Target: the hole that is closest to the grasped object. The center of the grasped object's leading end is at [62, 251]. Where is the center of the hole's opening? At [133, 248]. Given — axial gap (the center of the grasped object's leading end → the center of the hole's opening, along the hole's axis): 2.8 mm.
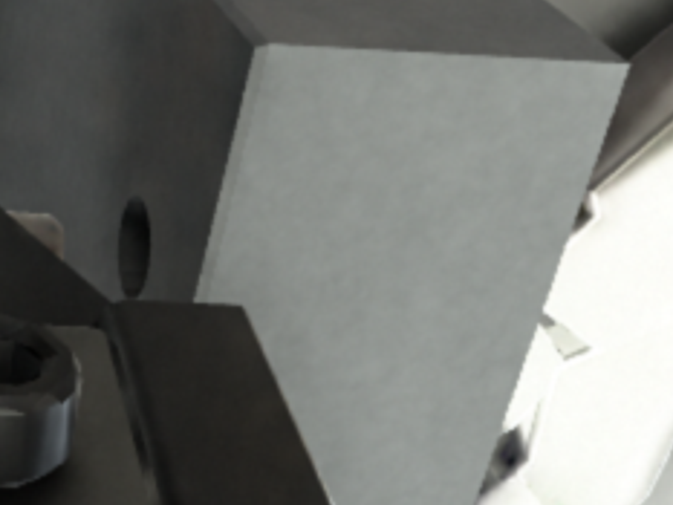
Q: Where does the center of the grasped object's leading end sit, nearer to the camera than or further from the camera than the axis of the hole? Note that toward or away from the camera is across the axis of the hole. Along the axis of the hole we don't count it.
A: further
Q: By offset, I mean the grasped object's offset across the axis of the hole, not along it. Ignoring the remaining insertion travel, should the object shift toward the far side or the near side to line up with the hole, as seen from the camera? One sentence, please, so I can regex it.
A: It should shift toward the near side.
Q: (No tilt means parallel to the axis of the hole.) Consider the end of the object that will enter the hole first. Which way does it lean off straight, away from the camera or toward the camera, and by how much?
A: Toward the camera, 11.7°
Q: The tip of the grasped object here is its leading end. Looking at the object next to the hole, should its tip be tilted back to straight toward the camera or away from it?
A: Its tip should be tilted back away from the camera.
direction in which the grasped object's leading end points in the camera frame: [1.00, 0.04, 0.05]
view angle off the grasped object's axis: 84.5 degrees
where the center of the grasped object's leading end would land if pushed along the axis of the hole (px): [109, 251]
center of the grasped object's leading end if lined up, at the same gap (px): [84, 247]
